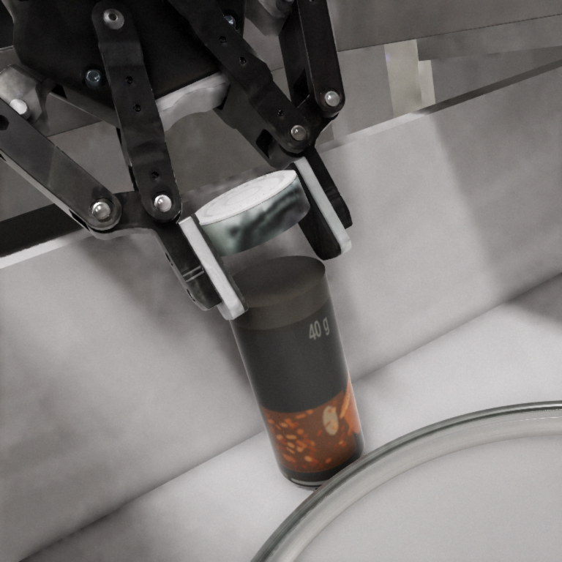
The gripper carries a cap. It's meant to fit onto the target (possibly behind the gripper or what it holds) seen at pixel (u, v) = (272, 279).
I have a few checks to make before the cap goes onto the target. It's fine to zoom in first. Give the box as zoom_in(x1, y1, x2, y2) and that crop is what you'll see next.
zoom_in(180, 140, 380, 340)
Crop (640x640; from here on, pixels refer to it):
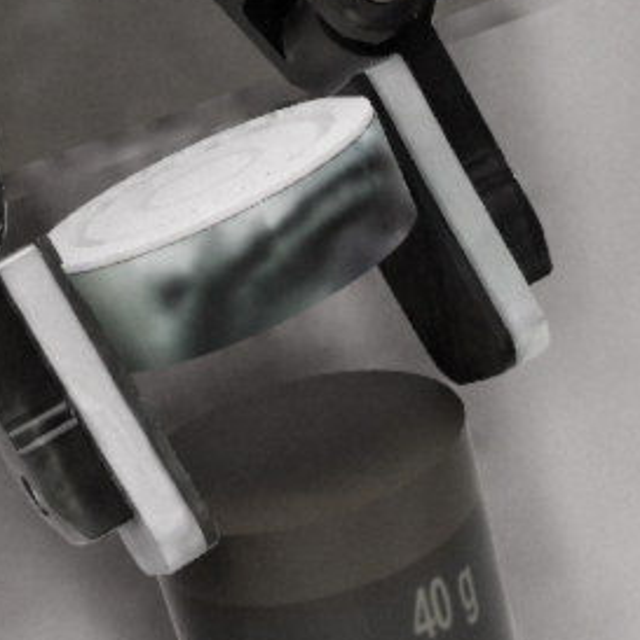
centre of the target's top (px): (295, 446)
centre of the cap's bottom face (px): (249, 281)
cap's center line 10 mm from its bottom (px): (211, 201)
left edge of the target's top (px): (128, 492)
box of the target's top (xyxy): [130, 370, 465, 533]
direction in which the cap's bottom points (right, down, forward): [0.40, 0.84, 0.36]
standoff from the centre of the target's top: 21.1 mm
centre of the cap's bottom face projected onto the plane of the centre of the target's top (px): (295, 447)
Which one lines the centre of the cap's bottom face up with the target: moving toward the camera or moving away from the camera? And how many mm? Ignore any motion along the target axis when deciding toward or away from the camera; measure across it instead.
0.3 mm away
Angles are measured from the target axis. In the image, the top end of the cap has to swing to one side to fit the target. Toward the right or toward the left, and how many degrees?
Toward the right, 10°
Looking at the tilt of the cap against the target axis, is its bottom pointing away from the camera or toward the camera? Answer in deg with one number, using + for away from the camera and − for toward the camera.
-4
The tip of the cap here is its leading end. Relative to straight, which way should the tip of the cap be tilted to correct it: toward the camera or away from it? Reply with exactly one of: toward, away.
away
